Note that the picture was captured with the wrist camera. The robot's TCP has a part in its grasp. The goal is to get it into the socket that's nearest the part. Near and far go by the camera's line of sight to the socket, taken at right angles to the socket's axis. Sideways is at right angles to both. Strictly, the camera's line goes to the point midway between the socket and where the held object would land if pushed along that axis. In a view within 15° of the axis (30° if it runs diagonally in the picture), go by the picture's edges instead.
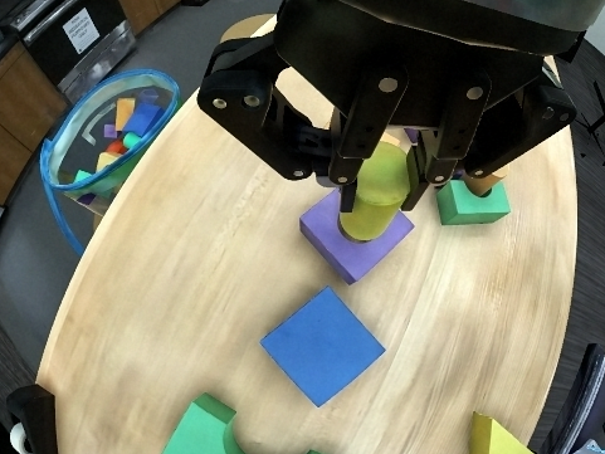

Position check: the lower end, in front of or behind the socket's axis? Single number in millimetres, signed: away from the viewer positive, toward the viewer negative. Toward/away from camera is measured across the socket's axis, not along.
-7.0
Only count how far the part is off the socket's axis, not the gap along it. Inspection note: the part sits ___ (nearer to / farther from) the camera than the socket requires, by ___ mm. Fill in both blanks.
Nearer to, 7.0 mm
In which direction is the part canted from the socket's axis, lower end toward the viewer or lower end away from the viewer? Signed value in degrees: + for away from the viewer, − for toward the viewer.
4
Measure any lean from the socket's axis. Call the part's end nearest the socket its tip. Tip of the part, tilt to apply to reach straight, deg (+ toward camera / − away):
4°
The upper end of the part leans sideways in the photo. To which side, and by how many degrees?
Left, 4°
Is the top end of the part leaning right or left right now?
Left
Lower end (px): (364, 216)
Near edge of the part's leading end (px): (352, 237)
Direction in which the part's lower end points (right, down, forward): [0.05, 0.32, 0.95]
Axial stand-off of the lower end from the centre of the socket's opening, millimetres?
Unclear at this size: about 17 to 43 mm. A closer look would settle it.
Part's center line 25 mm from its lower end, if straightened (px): (372, 203)
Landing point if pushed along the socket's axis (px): (356, 229)
